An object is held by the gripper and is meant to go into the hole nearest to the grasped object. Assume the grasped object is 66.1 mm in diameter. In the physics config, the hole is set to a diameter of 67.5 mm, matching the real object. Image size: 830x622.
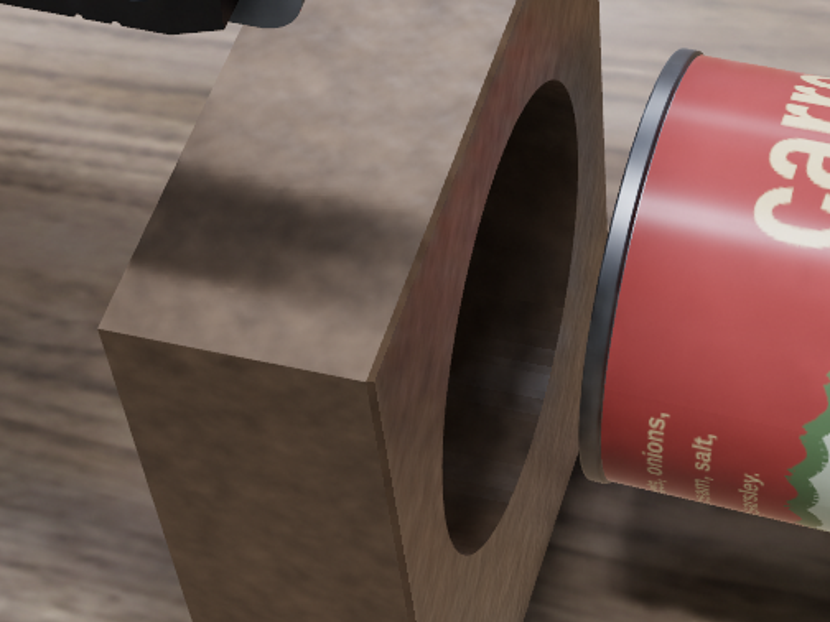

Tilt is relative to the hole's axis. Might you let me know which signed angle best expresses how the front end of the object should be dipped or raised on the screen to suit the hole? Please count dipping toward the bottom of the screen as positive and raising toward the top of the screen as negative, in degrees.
+2°

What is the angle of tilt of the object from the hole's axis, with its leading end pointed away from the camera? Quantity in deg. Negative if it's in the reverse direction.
-1

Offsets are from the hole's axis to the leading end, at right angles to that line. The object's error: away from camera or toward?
Away from the camera.

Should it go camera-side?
Yes.
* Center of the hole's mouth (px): [514, 319]
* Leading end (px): [637, 265]
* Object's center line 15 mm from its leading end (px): [735, 286]
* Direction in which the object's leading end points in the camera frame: [-0.94, -0.22, 0.27]
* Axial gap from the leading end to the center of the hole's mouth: 10.5 mm
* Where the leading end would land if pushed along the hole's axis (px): [569, 253]
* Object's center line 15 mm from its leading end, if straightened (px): [735, 283]
